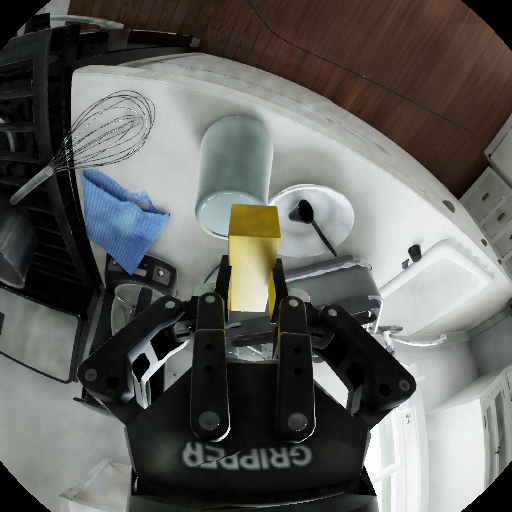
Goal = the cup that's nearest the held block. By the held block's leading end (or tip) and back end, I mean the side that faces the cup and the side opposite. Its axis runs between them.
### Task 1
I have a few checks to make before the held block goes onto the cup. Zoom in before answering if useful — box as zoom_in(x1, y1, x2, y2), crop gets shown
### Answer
zoom_in(160, 150, 350, 340)
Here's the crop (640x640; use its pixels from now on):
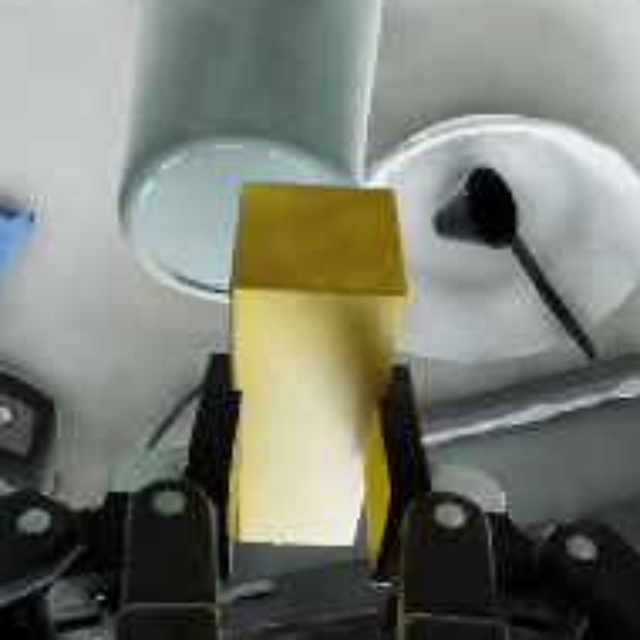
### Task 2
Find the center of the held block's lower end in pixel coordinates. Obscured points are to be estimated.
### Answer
(305, 340)
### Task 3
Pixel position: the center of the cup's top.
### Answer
(237, 224)
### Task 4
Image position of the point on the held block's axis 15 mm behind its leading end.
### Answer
(305, 396)
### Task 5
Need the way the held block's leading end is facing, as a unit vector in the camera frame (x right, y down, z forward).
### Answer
[-0.01, -0.75, 0.66]
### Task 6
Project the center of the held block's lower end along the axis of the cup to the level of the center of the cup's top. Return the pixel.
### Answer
(305, 236)
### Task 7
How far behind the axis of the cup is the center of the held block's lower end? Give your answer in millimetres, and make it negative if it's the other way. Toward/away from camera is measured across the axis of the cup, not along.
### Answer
2.9
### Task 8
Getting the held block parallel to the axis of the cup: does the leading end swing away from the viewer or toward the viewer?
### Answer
Toward
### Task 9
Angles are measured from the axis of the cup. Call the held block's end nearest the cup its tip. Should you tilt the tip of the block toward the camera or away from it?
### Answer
toward
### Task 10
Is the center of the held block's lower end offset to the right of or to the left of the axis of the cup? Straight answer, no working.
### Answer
Right
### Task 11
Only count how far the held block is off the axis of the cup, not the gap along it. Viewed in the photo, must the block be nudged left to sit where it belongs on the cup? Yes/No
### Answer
Yes
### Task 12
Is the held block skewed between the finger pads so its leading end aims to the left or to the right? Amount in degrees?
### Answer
Left, 1°
